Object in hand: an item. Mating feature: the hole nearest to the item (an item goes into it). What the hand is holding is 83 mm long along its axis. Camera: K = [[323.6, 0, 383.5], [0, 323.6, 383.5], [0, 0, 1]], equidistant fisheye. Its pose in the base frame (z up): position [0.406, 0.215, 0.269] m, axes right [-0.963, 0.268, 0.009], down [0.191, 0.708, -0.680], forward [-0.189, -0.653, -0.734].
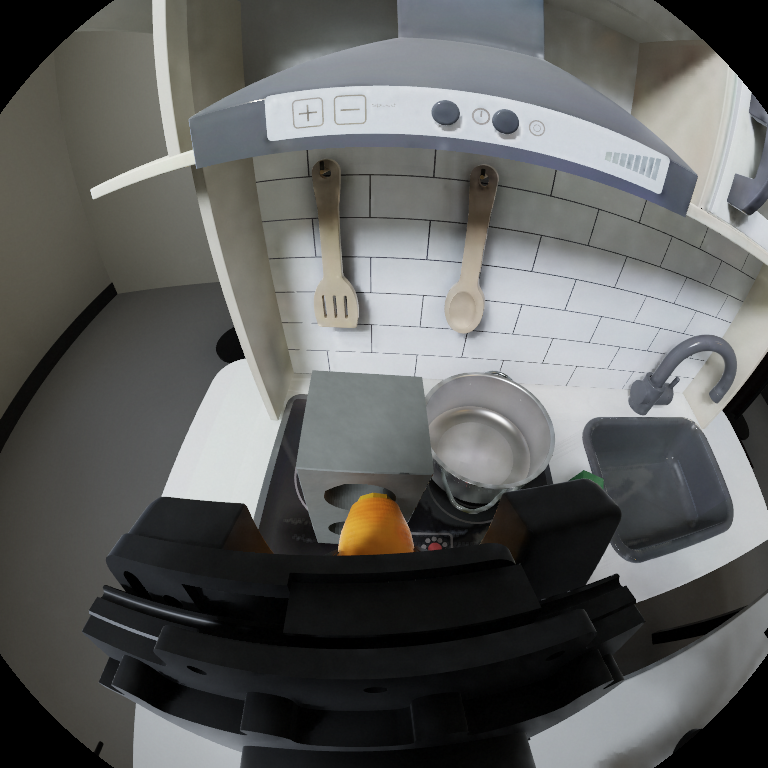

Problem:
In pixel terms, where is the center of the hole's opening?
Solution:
(359, 498)
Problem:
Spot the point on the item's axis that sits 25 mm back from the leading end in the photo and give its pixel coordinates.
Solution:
(375, 544)
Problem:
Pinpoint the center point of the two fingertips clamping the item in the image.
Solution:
(374, 555)
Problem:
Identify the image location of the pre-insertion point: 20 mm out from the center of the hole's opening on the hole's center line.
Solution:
(358, 534)
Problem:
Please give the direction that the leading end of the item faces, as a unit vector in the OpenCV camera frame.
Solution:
[-0.04, -0.63, 0.78]
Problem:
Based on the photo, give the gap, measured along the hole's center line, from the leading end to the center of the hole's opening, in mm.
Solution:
1.7 mm
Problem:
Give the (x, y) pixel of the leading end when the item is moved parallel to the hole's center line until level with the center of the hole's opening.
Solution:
(374, 498)
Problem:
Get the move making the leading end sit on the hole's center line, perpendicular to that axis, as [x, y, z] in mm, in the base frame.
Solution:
[7.7, -2.0, -0.4]
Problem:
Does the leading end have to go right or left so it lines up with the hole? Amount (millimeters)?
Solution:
left, 7.9 mm
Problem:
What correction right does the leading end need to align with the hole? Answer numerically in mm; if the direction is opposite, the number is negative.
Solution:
-7.9
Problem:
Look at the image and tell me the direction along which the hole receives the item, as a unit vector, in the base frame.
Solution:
[-0.25, -0.97, 0.00]
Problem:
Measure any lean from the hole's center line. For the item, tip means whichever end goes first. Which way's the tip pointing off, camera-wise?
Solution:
Away from the camera.
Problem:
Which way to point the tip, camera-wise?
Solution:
Toward the camera.
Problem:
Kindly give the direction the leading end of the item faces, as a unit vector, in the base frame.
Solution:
[-0.23, -0.96, -0.14]
